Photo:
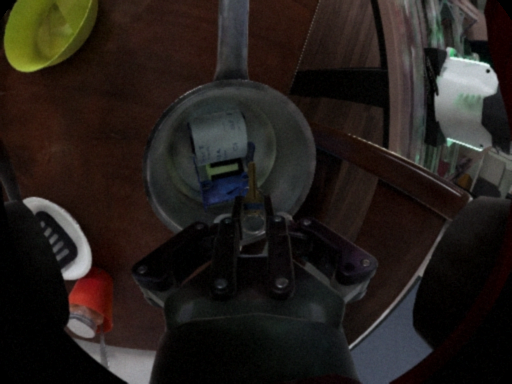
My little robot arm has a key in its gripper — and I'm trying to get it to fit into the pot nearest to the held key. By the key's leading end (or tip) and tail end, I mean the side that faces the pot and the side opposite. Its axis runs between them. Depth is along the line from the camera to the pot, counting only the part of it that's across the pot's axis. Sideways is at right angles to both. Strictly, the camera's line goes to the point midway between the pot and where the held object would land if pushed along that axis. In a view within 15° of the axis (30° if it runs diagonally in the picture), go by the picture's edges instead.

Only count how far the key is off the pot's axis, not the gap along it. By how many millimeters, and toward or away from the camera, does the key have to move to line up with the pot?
35 mm toward the camera.
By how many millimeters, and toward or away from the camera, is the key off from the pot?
35 mm away from the camera.
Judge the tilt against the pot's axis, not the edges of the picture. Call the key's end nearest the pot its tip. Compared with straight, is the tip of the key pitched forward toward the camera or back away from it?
The tip is pitched back away from the camera.
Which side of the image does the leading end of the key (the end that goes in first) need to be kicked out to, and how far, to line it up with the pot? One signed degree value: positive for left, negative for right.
15°
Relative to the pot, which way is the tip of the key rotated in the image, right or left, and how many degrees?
Right, 15 degrees
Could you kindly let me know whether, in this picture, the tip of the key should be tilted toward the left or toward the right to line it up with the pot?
The tip should be tilted toward the left.
